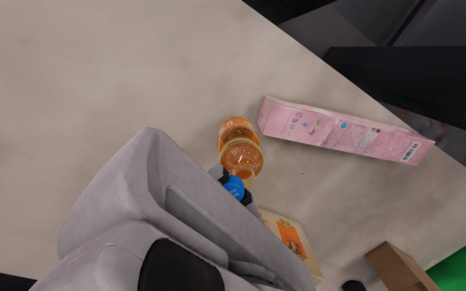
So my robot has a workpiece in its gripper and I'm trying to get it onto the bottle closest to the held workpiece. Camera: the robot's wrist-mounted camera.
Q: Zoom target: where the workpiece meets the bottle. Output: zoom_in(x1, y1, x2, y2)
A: zoom_in(170, 110, 270, 210)
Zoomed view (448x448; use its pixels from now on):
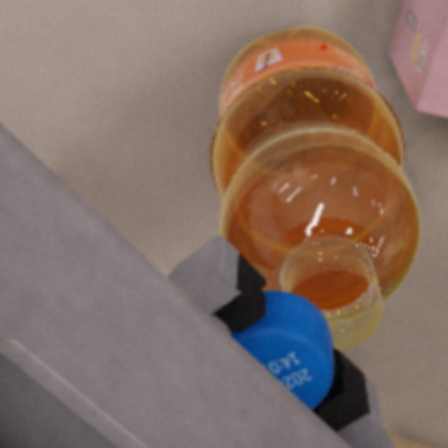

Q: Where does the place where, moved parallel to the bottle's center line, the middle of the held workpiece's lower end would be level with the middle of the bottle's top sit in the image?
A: [268, 286]

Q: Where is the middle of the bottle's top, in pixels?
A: [331, 298]

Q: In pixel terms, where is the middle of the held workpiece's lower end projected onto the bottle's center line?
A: [340, 350]

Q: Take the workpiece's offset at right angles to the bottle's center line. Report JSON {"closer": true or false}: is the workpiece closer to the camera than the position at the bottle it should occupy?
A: {"closer": true}

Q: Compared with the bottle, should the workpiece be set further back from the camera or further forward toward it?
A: Further back

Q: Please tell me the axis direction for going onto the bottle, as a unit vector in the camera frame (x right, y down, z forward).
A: [-0.05, -0.45, 0.89]

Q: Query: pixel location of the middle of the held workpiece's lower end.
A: [271, 338]

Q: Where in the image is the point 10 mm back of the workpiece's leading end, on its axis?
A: [272, 366]

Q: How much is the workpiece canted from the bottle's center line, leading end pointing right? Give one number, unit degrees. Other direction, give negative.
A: +1

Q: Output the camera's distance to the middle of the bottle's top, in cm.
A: 22.9 cm

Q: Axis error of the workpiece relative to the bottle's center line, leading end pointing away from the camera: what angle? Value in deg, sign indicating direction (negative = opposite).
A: 0

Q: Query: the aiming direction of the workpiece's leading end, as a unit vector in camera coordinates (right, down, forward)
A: [-0.03, -0.44, 0.90]
